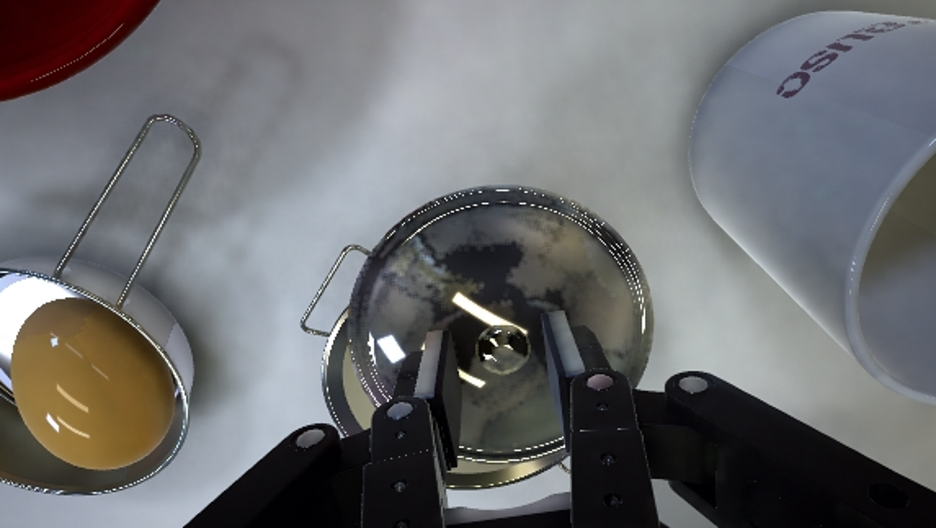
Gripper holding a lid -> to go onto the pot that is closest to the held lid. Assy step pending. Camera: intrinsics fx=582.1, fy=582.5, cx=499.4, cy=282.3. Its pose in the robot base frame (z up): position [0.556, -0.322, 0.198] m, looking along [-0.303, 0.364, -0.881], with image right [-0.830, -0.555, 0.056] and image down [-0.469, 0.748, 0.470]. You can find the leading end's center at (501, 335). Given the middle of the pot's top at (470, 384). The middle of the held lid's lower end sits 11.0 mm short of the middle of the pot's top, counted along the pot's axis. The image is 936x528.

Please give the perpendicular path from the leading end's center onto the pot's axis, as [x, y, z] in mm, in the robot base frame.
[-6.5, 27.8, 0.0]
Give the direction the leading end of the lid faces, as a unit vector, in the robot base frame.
[-0.09, 0.10, -0.99]
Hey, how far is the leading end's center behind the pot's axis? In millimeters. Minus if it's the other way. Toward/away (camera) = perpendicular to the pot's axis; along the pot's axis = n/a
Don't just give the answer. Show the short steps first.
Leading end at (501, 335), pot at (470, 384)
Gap along the axis ≈ 11.0 mm
Pushed straight on, it lands at (499, 316)
Its miss has a component of 66.4 px toward the viewer
Scale that way ≈ 2.52 px/mm
Offset = 66.4 / 2.52 = 26.3 mm
Answer: -26.3
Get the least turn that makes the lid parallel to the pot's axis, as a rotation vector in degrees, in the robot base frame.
[-6, -5, 0]
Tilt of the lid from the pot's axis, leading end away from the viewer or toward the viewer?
away
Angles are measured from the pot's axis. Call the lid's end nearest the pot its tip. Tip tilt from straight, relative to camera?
8° away from the camera.
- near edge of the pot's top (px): (460, 252)
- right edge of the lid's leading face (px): (652, 327)
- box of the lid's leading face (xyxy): [348, 184, 651, 461]
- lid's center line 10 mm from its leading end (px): (503, 350)
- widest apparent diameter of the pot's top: 294 px
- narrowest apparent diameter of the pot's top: 236 px
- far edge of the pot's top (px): (477, 489)
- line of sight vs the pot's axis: 38°
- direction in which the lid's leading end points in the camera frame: [-0.04, -0.35, 0.94]
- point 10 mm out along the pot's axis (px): (470, 404)
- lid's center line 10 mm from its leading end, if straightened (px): (503, 354)
